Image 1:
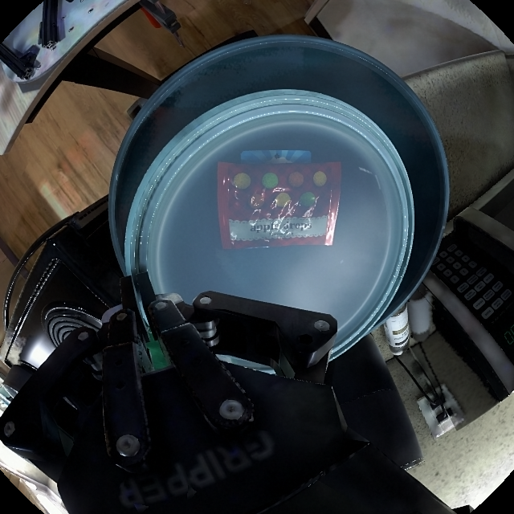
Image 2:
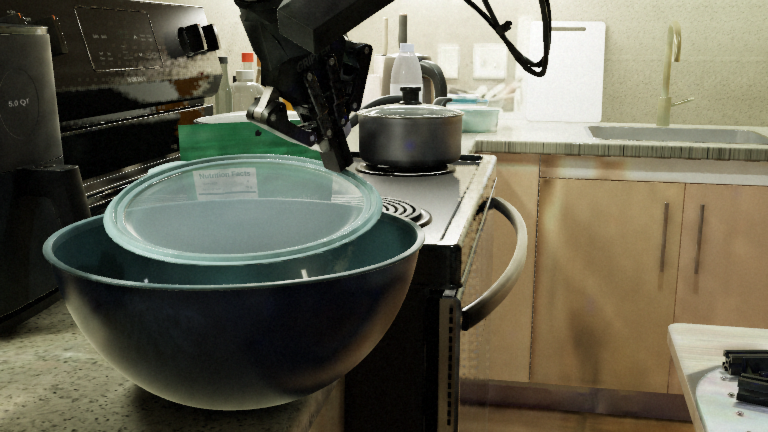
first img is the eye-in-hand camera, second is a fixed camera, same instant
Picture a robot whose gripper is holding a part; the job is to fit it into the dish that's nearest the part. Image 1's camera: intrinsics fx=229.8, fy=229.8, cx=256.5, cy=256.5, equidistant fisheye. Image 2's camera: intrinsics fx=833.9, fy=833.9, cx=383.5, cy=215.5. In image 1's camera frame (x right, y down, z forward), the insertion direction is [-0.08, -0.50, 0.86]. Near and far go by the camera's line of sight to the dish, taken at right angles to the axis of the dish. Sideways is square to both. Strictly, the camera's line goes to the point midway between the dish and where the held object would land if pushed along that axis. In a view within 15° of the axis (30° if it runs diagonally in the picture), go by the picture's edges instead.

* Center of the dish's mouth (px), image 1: (306, 243)
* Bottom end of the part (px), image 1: (294, 268)
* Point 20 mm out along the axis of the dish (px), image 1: (314, 256)
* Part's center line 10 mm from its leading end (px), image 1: (299, 275)
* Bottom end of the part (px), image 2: (245, 210)
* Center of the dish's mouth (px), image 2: (241, 235)
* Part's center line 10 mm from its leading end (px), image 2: (244, 199)
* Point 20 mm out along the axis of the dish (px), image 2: (240, 211)
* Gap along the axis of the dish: 18 mm
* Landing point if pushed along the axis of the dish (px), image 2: (245, 231)
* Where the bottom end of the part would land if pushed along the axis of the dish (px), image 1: (289, 256)

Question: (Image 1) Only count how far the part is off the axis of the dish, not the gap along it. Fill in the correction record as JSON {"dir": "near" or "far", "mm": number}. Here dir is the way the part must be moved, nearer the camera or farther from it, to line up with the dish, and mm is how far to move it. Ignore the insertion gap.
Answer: {"dir": "near", "mm": 4}

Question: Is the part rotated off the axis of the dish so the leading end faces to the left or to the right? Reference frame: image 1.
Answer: Left

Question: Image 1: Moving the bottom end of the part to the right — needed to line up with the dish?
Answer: Yes

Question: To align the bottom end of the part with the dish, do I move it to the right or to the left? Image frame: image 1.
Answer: Right
